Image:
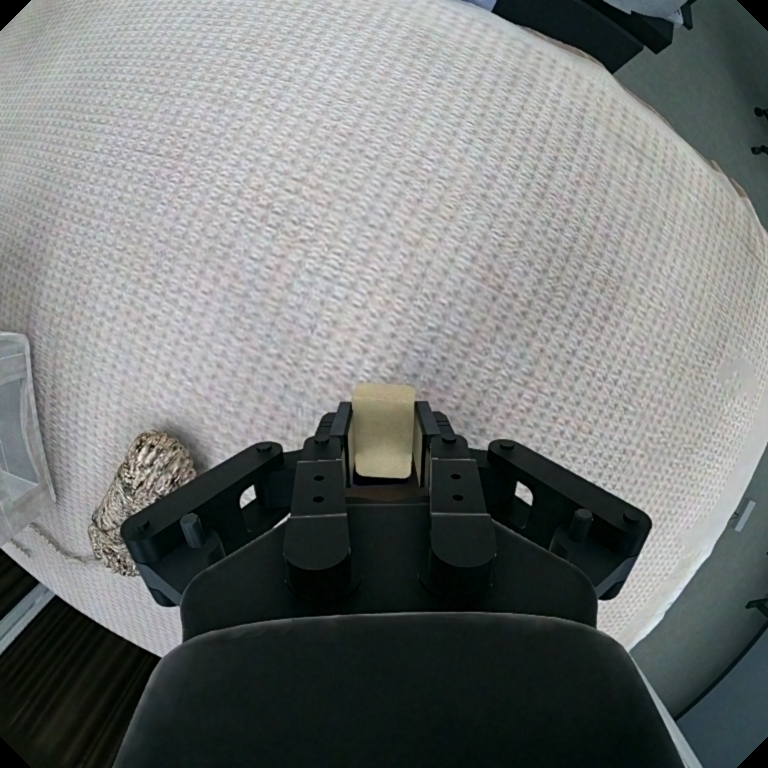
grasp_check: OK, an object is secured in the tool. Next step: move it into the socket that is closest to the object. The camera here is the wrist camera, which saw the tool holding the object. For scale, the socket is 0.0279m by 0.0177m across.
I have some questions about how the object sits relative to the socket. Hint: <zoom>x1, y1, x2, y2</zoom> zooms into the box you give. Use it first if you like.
<zoom>300, 370, 450, 520</zoom>
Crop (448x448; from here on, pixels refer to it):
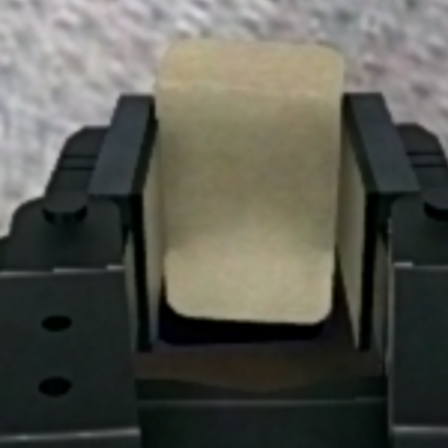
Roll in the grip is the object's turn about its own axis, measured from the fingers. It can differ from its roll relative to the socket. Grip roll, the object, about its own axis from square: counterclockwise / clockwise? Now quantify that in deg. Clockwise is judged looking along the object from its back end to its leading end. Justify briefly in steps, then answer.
Across its leading end, its midline runs from [171, 286] to [331, 297]
Square in the fingers, that would run from [170, 292] to [331, 290]
So it's rolled about 7° clockwise
=> Clockwise, 7 degrees
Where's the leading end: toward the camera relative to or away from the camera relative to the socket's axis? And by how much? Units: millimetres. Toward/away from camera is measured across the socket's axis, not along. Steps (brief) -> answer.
Leading end at [250, 292], socket at [240, 303]
Gap along the axis ≈ 2.4 mm
Pushed straight in, it lands at [250, 302]
Its miss has a component of 0.3 px away from the camera
Scale that way ≈ 4.4 px/mm
Offset = 0.3 / 4.4 = 0.1 mm
=> Away, 0.1 mm
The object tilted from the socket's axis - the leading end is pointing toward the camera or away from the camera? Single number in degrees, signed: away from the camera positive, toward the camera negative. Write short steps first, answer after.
Leading end at [250, 292]
30 mm back along its center line: [250, 134]
If it were straight, that would be at [248, 138]
The difference has a component of 4.0 px away from the camera
At about 4.16 px/mm, that's 4.0 / 4.16 = 1.0 mm
Its back end leans asin(1.0 / 30) = 2° that way, so its leading end points toward the camera
=> -2
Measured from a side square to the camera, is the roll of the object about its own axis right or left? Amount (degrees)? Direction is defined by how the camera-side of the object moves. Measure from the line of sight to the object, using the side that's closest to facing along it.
Left, 6 degrees
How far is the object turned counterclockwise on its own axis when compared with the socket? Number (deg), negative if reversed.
-8
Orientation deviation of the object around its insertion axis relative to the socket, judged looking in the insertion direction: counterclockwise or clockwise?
clockwise
